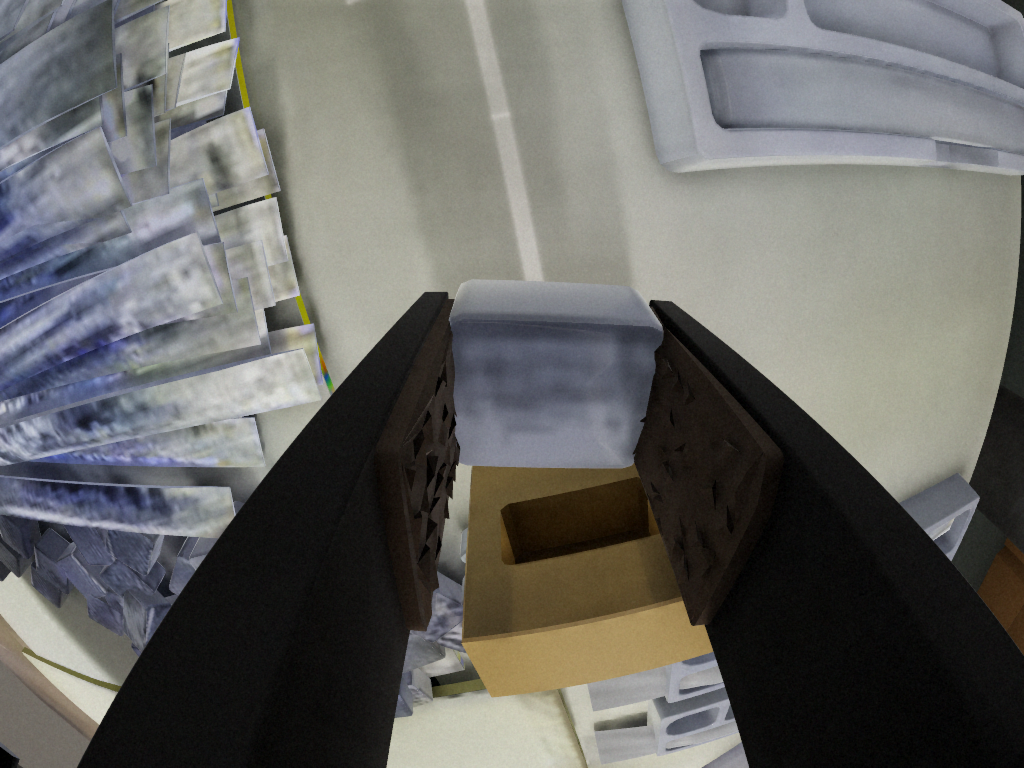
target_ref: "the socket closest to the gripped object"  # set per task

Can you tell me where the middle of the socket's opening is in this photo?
[579, 518]

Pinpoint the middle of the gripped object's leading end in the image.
[543, 439]

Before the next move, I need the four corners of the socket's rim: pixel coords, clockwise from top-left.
[500, 505], [644, 475], [671, 530], [501, 566]

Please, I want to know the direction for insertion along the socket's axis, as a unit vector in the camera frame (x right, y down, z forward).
[0.20, 0.89, 0.40]

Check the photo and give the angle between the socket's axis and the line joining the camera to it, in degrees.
48

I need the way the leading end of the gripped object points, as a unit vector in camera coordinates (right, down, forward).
[-0.03, 0.85, 0.53]

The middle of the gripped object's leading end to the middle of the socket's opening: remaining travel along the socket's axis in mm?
22.0 mm

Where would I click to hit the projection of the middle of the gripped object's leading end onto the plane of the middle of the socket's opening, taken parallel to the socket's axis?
[561, 527]

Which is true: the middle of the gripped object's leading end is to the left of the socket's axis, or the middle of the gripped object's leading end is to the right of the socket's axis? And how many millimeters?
4.2 mm left

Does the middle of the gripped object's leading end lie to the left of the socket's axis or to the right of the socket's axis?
left

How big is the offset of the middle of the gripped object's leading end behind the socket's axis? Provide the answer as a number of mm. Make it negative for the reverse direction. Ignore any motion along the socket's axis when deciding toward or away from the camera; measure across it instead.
-1.6

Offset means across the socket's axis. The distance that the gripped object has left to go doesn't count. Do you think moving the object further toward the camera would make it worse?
Yes

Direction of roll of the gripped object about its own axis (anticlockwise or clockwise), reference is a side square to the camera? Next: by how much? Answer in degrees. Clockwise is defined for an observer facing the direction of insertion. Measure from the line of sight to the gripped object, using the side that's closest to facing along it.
6° anticlockwise

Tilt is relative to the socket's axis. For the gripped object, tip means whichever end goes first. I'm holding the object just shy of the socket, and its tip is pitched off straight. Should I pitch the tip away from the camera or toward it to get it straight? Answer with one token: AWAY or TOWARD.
TOWARD

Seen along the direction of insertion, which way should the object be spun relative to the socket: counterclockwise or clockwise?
It should be spun counterclockwise.

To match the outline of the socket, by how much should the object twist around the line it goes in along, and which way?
Anticlockwise, 3°.

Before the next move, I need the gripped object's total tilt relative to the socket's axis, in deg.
16
